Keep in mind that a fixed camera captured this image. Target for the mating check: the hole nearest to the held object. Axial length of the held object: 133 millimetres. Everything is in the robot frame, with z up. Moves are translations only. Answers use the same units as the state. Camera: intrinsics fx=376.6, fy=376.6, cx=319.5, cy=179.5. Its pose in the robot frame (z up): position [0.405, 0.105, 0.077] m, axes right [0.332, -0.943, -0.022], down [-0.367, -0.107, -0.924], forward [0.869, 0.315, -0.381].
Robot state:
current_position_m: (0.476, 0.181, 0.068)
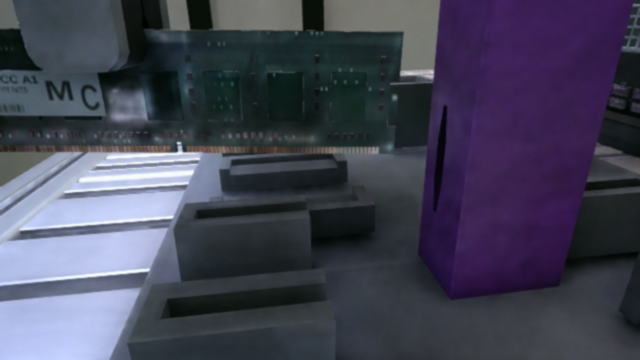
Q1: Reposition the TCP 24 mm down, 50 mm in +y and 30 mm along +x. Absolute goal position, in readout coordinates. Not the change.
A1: (0.506, 0.231, 0.044)

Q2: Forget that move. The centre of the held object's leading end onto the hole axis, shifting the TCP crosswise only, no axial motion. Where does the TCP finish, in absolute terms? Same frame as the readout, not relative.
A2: (0.478, 0.182, 0.049)
